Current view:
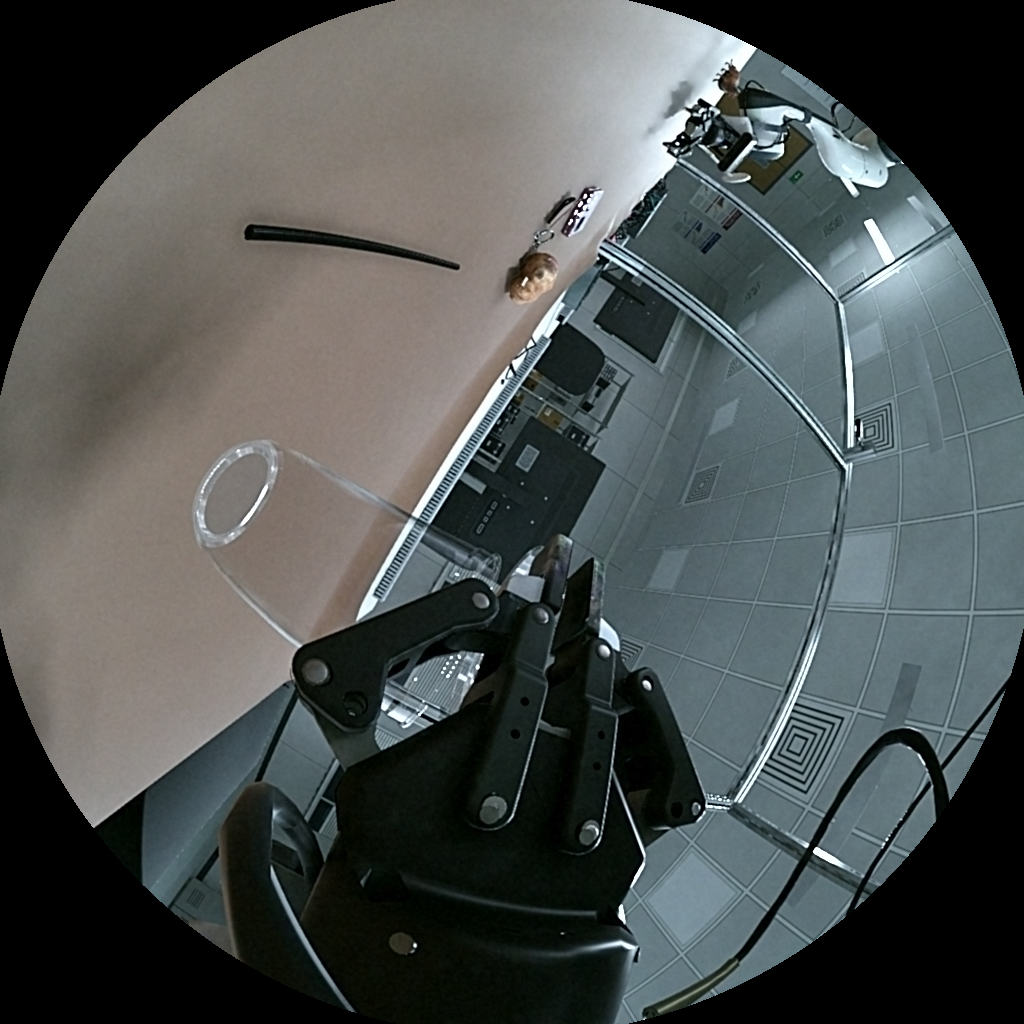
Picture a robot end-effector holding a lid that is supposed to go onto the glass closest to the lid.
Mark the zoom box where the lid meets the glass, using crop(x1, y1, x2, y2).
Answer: crop(230, 440, 630, 840)
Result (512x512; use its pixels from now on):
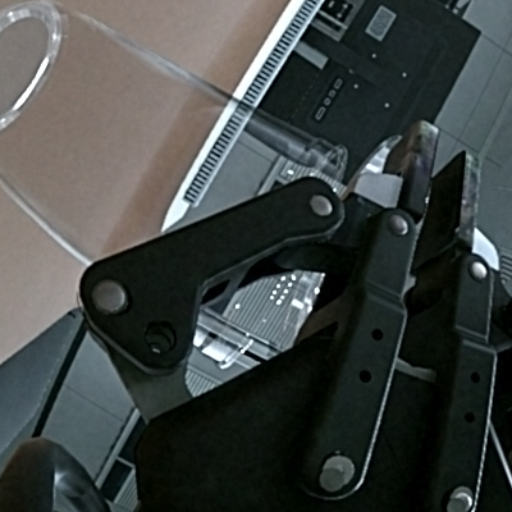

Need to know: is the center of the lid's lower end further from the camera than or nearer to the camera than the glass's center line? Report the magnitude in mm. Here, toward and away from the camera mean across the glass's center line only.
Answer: Hard to tell from this view: probably between 6.0 mm nearer and 9.0 mm further. A closer look or another angle would help.

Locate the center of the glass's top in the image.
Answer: (281, 256)

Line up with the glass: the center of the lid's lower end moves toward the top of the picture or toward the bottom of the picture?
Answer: Down

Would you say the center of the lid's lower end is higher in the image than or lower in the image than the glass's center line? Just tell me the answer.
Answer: Higher

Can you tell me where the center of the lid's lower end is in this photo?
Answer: (334, 246)

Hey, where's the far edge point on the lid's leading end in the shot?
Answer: (314, 239)

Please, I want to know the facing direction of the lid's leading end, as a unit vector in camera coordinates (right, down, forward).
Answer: [-0.86, -0.50, -0.09]

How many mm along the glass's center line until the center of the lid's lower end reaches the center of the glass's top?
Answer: 16.4 mm

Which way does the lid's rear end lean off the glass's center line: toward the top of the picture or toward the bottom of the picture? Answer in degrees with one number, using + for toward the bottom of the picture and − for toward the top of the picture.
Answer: -2

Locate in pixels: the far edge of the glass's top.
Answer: (271, 247)

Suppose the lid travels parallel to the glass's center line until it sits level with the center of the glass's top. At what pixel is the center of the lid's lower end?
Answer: (298, 226)

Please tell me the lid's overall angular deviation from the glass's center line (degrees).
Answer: 2
